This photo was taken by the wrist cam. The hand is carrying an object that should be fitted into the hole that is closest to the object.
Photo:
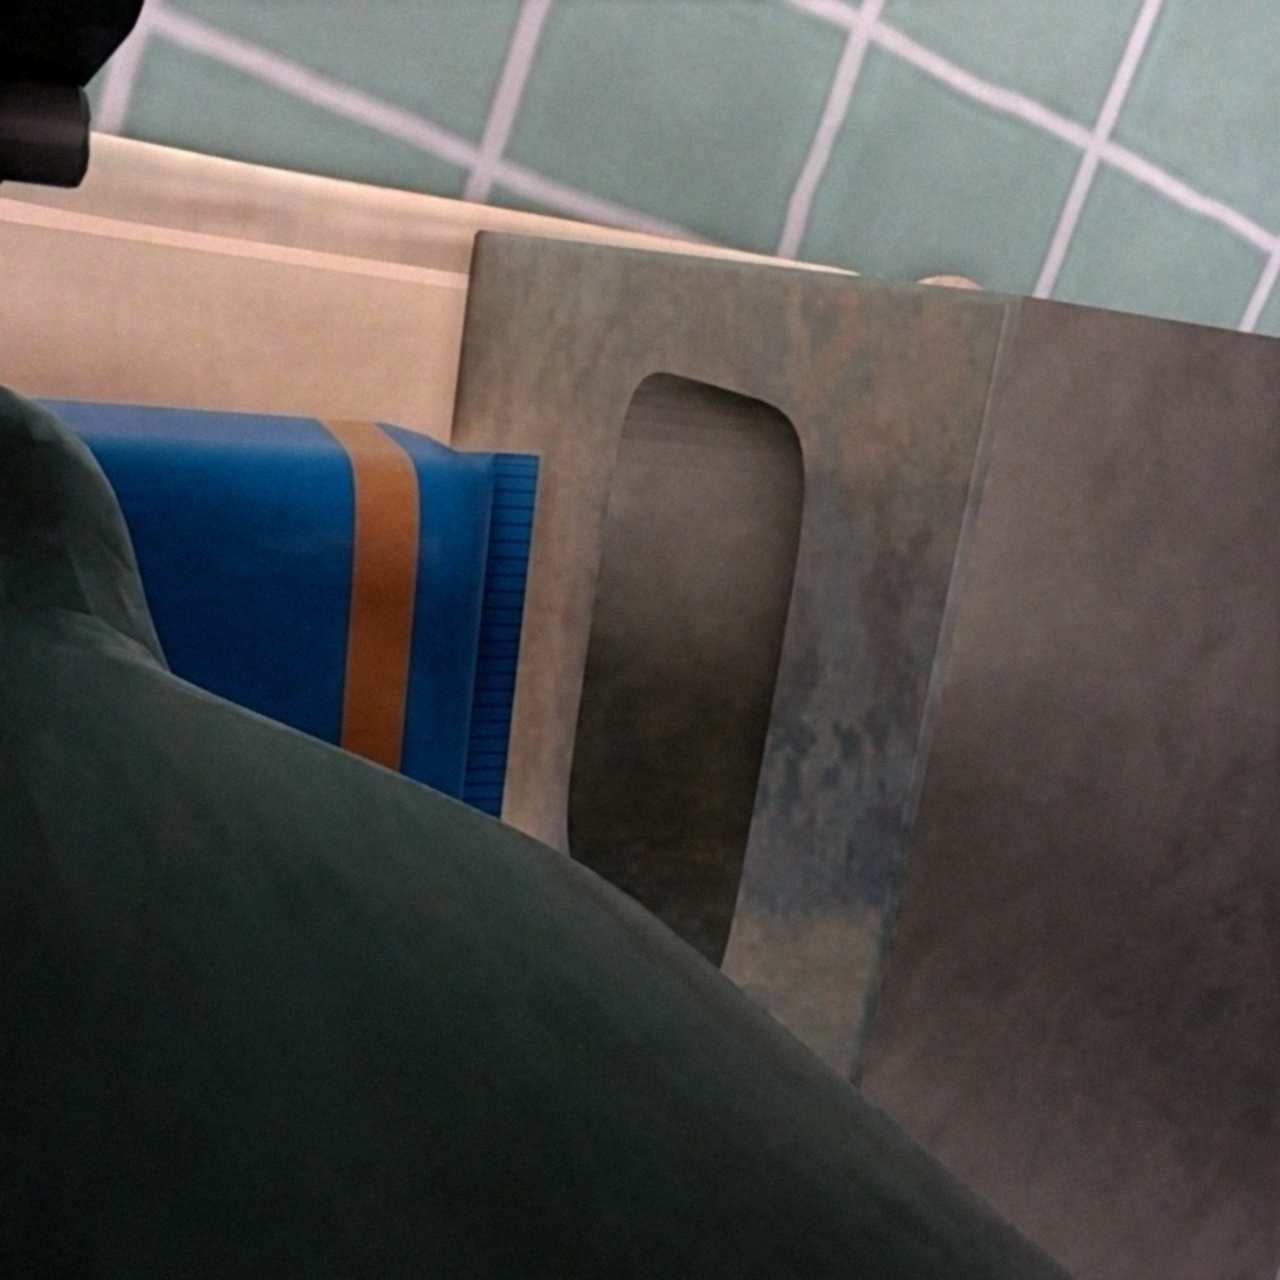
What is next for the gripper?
Tilt the object's tail end 3° nearer to the camera, pivoting on its leading end. Shift the object 31 mm nearer to the camera. Then push it straight in.
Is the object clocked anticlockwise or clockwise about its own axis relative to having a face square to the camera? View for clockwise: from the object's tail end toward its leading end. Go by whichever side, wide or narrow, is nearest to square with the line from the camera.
clockwise
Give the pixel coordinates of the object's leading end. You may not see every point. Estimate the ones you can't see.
(515, 672)
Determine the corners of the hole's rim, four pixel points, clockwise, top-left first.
(628, 360), (823, 416), (712, 1041), (556, 860)
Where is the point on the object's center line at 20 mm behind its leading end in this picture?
(342, 670)
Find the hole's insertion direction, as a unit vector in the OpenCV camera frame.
[0.90, 0.03, 0.43]
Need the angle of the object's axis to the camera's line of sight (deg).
73
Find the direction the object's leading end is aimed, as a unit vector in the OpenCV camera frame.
[0.93, 0.02, 0.37]
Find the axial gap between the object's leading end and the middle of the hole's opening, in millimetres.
4
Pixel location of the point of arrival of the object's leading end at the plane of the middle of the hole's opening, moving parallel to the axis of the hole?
(550, 673)
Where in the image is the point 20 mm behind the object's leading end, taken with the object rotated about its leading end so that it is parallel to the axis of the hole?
(345, 668)
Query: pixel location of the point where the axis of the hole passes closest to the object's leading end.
(627, 675)
